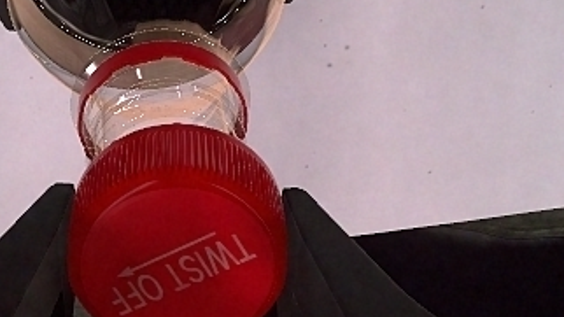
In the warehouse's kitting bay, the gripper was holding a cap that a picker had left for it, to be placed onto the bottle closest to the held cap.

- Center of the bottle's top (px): (168, 169)
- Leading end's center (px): (177, 212)
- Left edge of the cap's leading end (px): (74, 221)
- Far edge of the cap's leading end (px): (186, 295)
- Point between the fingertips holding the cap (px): (177, 219)
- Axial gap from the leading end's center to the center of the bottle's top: 17 mm
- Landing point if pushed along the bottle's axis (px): (168, 137)
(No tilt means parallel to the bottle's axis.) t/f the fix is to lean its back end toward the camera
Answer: false
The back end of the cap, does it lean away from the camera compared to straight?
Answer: No
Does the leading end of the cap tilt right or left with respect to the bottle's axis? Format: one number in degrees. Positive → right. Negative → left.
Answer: +4
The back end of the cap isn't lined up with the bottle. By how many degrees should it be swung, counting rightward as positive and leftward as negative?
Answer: +4°
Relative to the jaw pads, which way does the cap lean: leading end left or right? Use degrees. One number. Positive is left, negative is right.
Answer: 0
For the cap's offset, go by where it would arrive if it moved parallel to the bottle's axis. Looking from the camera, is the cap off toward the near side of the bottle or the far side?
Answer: Near side
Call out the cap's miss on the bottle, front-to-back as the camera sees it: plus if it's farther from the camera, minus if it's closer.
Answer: -7 mm
